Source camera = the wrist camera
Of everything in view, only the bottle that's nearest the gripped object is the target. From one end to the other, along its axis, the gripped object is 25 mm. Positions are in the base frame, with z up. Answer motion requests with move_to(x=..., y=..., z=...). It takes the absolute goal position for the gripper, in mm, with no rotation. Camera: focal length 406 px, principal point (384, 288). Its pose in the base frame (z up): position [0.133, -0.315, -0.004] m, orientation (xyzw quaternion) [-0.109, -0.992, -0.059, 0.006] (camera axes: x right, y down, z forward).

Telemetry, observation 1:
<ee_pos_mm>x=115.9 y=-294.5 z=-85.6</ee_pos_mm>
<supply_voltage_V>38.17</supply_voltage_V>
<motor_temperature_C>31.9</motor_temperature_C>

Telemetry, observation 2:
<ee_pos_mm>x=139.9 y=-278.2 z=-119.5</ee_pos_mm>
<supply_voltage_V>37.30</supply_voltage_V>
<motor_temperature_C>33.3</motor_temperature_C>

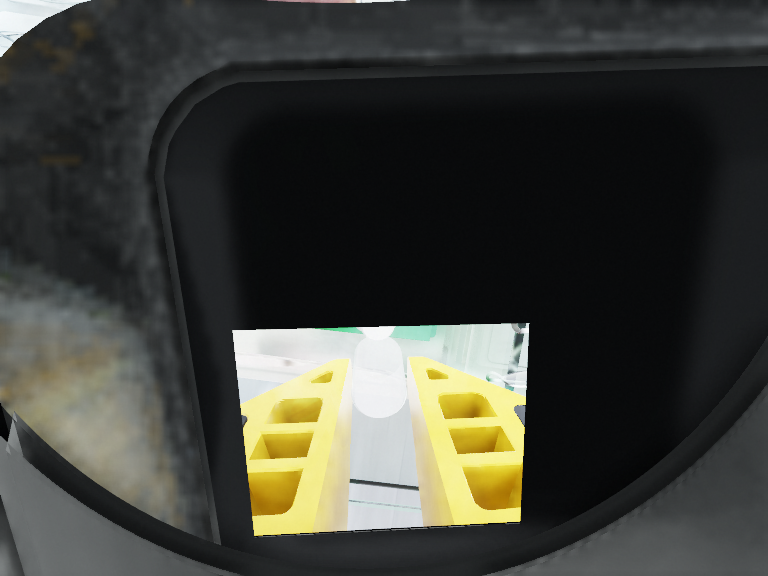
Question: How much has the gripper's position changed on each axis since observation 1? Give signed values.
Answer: x=24.0 y=16.3 z=-33.9

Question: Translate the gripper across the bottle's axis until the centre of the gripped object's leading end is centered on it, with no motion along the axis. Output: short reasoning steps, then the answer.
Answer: Now at x=139.9 y=-278.2 z=-119.5
Move by x=-1.7 y=-7.6 z=0.0
x: 139.9 - 1.7 = 138.2
y: -278.2 - 7.6 = -285.8
z: -119.5 + 0.0 = -119.5
Answer: move_to(x=138.2, y=-285.8, z=-119.5)

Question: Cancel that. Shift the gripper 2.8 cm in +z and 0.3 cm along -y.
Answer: move_to(x=139.9, y=-281.2, z=-91.5)
